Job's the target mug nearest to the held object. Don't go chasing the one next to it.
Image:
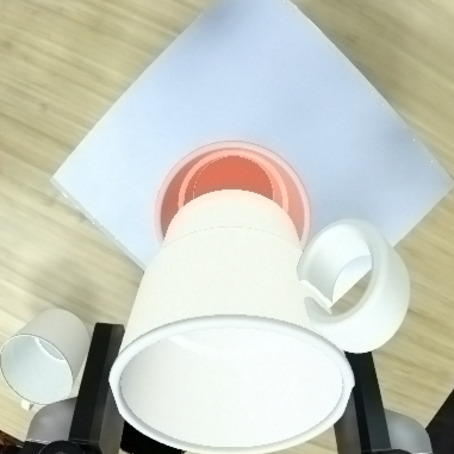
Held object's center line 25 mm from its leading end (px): [231, 292]
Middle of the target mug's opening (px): [232, 220]
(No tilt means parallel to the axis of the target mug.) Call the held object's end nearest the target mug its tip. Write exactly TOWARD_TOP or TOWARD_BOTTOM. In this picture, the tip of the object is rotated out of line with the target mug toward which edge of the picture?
TOWARD_TOP
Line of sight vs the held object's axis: 38°
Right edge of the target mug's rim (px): [305, 219]
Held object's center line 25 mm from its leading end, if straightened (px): [231, 264]
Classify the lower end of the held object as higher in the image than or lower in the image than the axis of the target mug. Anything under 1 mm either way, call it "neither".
Lower
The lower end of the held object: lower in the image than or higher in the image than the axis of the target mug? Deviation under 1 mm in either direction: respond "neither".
Lower
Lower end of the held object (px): [231, 243]
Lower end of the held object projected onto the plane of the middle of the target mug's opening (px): [232, 232]
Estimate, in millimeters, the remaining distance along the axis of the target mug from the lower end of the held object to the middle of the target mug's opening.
Unclear when looking along the axis: roughly 12 to 31 mm. A look from the side would settle it.
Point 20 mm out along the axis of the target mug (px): [232, 232]
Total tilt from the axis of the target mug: 23°
